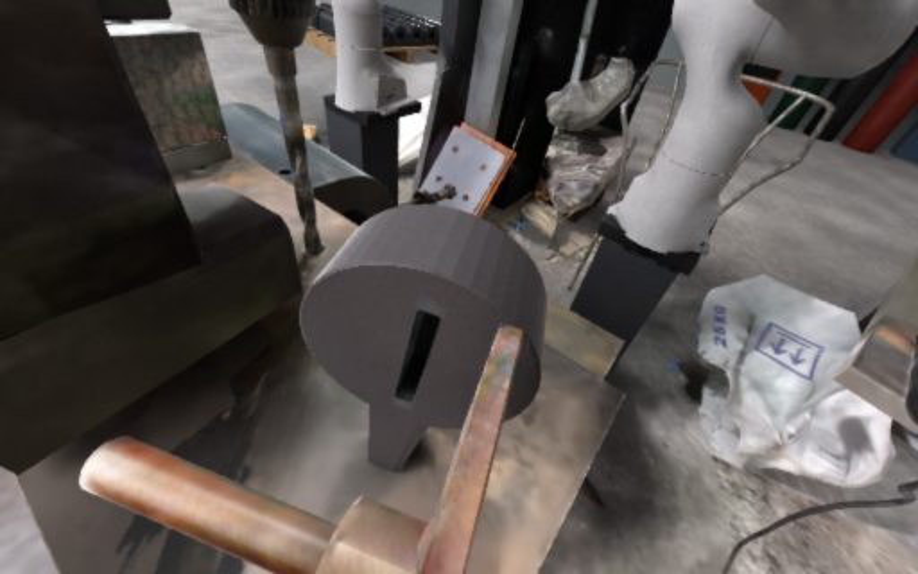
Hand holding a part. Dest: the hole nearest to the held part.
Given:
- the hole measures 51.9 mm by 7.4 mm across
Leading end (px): (490, 382)
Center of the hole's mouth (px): (414, 362)
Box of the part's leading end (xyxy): [464, 319, 525, 429]
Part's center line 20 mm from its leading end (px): (471, 448)
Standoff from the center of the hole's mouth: 9.9 mm
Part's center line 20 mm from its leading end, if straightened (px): (476, 450)
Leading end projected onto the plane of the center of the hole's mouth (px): (495, 355)
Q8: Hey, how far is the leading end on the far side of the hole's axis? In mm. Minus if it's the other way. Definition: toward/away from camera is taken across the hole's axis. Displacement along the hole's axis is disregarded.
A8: -16.5
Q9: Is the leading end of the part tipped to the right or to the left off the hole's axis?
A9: Right
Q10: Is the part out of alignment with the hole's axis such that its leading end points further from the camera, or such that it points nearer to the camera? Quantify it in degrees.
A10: 1.0° further
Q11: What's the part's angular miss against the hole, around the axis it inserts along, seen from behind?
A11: 5.3 degrees counterclockwise
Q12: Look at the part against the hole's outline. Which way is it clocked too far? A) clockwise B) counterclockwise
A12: B
